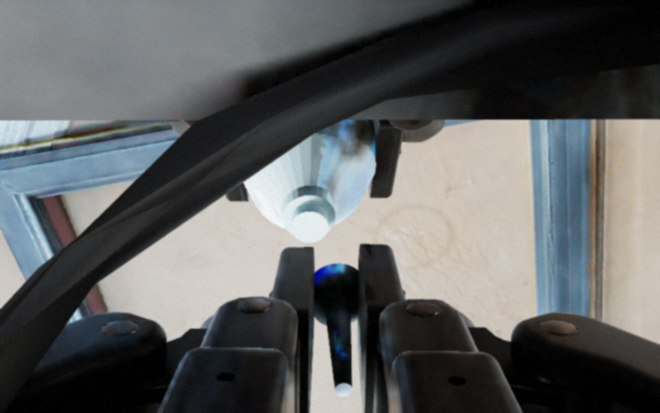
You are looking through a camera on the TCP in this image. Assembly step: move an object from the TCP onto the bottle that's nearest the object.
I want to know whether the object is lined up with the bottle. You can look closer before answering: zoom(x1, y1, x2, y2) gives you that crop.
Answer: zoom(150, 33, 530, 413)
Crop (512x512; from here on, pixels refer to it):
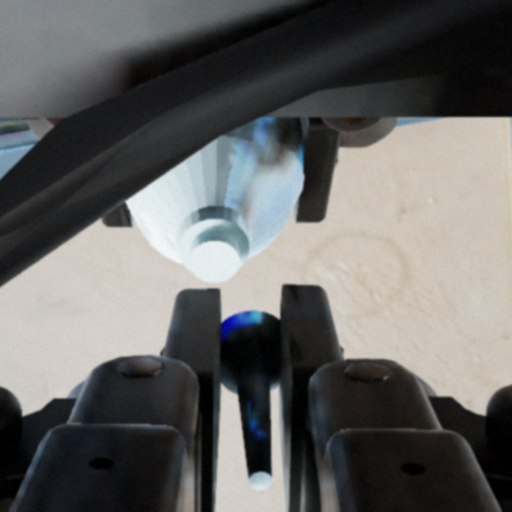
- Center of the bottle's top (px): [214, 262]
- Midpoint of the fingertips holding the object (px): [250, 348]
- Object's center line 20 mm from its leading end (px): [257, 428]
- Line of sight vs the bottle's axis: 33 deg
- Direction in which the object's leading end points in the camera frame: [-0.04, -0.47, 0.88]
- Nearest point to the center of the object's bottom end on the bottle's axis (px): [216, 357]
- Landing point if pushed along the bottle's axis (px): [244, 252]
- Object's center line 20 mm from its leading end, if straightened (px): [257, 435]
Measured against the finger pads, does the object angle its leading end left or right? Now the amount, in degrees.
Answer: 3 deg left
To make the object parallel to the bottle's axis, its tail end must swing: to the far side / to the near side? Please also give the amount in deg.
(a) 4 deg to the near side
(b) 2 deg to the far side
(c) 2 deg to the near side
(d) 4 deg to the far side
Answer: d
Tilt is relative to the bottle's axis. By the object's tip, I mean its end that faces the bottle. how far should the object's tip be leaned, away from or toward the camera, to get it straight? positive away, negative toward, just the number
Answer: -4°
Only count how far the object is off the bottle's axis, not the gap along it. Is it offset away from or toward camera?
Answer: Toward
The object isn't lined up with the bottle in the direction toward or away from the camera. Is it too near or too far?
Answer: Too near
